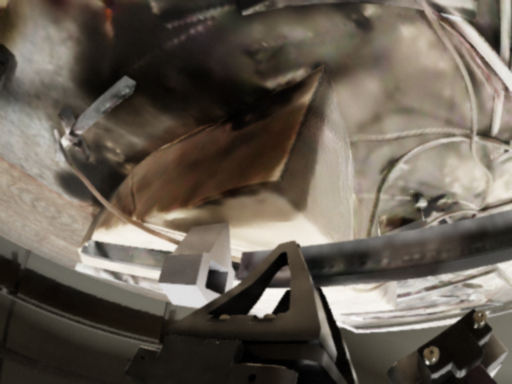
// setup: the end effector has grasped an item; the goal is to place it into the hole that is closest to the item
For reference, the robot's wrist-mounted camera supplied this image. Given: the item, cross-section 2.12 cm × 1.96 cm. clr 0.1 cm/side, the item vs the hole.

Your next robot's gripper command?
Swing the item's back end 4° away from the viewer, pivoting on its leading end. Shift the item 0.0055 m toward the bottom of the picture and 0.0042 m away from the viewer. Then slide it straight in.
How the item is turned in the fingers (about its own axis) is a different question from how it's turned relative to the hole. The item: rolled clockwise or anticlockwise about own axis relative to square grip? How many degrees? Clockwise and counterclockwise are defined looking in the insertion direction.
Anticlockwise, 21°
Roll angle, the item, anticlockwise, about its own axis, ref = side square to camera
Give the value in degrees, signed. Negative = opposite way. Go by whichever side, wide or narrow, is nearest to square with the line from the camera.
-21
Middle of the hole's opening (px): (217, 278)
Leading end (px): (248, 270)
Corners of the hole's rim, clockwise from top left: (210, 259), (228, 270), (224, 296), (204, 287)
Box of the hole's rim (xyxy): [204, 259, 228, 296]
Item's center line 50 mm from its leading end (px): (319, 266)
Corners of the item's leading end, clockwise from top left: (242, 251), (259, 262), (255, 288), (236, 279)
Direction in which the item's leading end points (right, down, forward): [-0.82, 0.19, 0.54]
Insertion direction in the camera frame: [-0.86, 0.18, 0.48]
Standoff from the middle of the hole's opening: 0.0305 m
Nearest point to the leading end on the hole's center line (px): (252, 278)
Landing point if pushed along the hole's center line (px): (213, 271)
